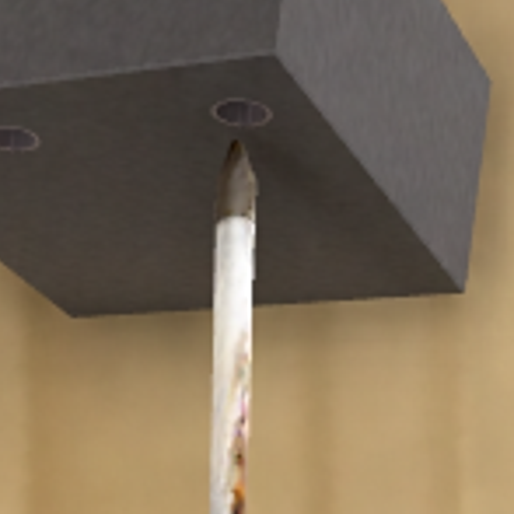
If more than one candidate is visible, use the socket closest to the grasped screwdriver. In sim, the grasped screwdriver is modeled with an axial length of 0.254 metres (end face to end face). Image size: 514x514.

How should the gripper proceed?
Swing the grasped screwdriver's rear end 6° to the left and 15° away from the viewer, pivoting on its leading end. Move the grasped screwdriver 4 mm toward the viewer. Then push it straight in.
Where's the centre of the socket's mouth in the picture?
(241, 112)
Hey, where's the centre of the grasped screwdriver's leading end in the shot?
(236, 143)
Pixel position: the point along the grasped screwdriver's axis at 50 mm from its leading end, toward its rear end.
(238, 484)
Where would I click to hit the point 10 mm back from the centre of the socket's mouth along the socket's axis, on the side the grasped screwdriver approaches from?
(232, 189)
